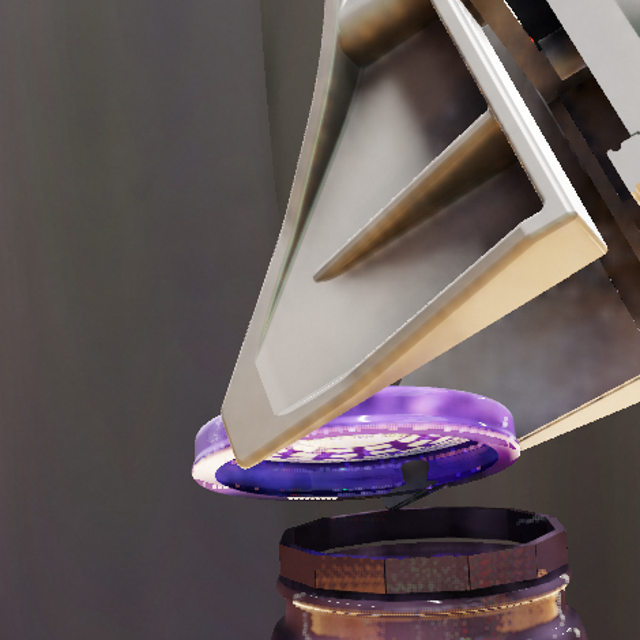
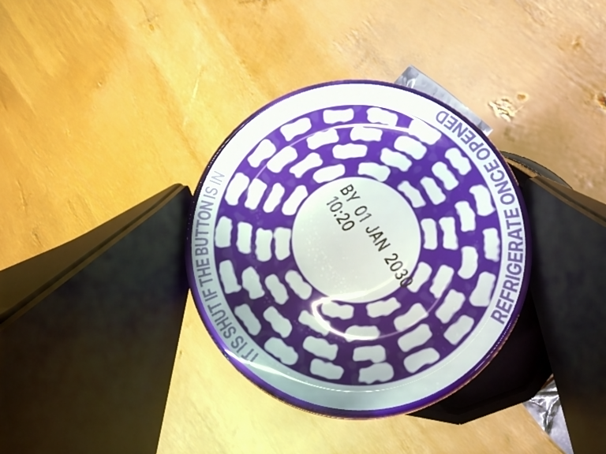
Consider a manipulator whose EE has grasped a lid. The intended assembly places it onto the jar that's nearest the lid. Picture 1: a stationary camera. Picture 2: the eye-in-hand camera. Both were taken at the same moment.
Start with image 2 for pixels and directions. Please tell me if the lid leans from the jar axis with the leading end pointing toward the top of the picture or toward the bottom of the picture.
Down
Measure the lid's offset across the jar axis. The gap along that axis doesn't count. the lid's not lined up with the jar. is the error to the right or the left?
to the left
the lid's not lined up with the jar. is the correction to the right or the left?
to the right
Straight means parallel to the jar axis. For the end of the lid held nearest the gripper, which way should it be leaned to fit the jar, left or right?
left
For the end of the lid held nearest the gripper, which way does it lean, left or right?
right
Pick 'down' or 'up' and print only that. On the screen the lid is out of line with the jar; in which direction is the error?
up
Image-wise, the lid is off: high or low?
High
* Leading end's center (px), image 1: [356, 468]
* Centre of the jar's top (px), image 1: [420, 529]
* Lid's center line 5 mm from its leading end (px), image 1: [355, 444]
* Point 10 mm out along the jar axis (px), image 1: [417, 480]
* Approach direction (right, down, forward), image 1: [0.05, 0.99, -0.15]
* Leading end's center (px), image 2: [354, 245]
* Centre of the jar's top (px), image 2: [433, 280]
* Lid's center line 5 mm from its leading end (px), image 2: [355, 240]
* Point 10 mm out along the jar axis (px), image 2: [427, 282]
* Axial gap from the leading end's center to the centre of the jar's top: 14 mm
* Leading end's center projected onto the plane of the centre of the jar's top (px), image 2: [370, 247]
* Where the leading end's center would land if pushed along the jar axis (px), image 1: [360, 540]
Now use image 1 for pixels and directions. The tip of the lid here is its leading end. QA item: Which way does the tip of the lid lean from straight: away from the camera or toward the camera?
The tip leans 18.7° toward the camera.
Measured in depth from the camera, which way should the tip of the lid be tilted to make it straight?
Away from the camera
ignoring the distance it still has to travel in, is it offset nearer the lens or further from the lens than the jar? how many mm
nearer the lens, 10 mm
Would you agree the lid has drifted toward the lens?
Yes
